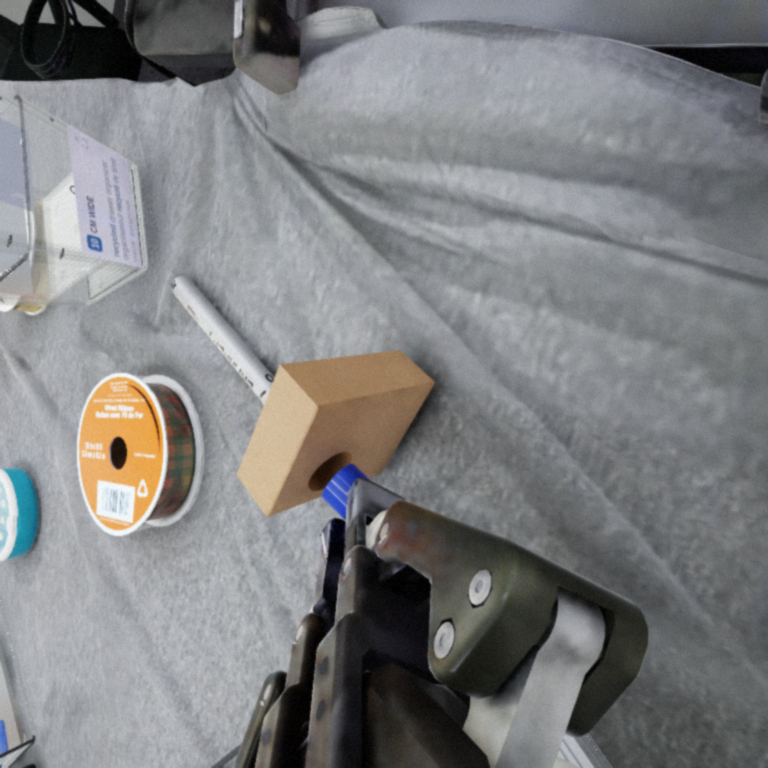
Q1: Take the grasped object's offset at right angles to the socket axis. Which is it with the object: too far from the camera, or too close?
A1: Too close to the camera, 7.4 mm.
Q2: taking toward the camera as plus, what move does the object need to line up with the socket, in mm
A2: -7.4 mm
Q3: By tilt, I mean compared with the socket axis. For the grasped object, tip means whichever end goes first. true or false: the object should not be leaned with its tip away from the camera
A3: false
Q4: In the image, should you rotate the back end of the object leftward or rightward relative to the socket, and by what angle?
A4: Leftward, 6°
